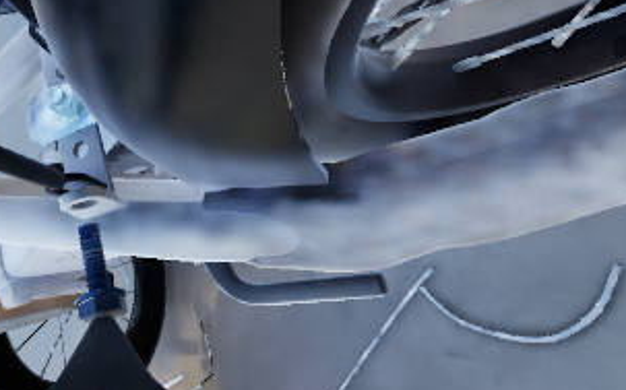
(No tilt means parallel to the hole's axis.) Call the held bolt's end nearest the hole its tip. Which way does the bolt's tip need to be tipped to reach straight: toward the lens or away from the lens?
Toward the lens, by 8°.
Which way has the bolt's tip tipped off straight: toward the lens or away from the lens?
Away from the lens, by 8°.
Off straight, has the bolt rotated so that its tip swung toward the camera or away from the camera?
Away from the camera
